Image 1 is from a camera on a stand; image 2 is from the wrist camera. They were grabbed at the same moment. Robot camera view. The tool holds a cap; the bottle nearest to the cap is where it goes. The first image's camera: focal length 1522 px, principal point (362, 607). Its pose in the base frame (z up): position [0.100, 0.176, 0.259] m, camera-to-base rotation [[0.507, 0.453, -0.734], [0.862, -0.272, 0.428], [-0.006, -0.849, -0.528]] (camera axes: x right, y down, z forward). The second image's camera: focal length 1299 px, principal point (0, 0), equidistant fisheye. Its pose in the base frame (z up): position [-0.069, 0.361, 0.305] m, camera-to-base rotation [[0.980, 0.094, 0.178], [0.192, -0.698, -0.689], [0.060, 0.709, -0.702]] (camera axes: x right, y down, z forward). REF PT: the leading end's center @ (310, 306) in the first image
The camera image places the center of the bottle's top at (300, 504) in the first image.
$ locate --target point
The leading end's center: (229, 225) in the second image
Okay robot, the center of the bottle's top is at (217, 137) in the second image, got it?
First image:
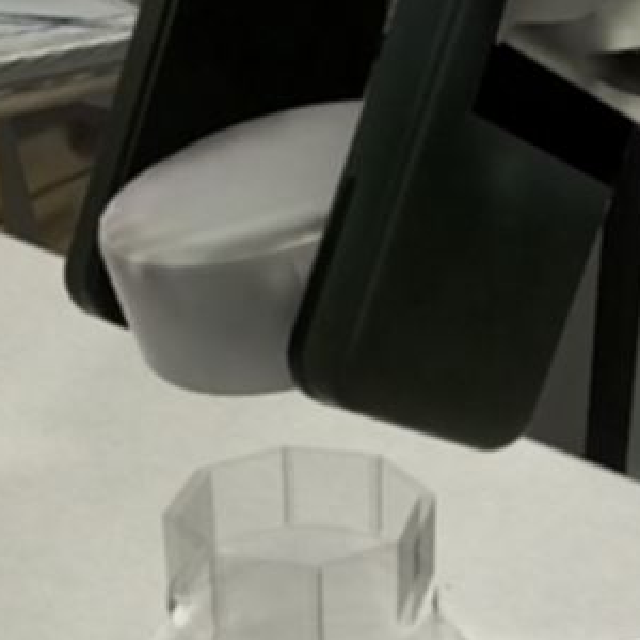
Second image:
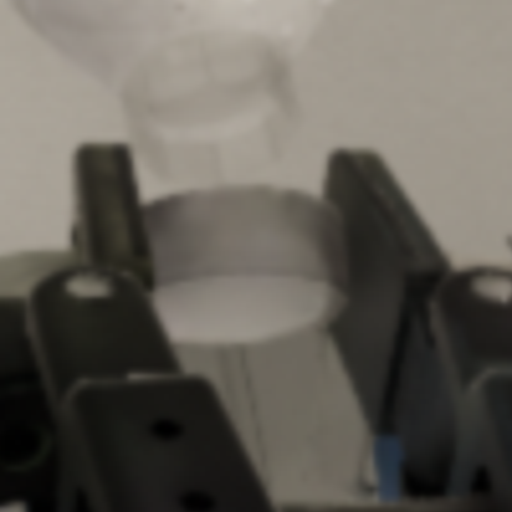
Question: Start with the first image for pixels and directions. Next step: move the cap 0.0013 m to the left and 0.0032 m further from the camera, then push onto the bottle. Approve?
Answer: Not yet. That move goes the wrong way. Tilt the cap's rear end 14° to the right and 5° further from the camera, pivoting on its leading end. Move the cap 0.0013 m to the left and 0.0032 m nearer to the camera. Then push it straight on.
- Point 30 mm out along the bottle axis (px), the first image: (289, 163)
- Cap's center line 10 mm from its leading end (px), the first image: (277, 196)
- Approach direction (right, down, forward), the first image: [0.01, 0.85, 0.53]
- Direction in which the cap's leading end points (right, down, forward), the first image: [0.24, 0.77, 0.59]
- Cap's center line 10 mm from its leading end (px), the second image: (232, 299)
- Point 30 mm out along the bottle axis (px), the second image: (255, 323)
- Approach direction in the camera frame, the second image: [-0.06, -0.71, 0.70]
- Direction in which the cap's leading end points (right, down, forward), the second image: [0.03, -0.86, 0.51]
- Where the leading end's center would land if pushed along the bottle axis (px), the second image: (208, 123)
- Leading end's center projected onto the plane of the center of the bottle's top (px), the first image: (314, 487)
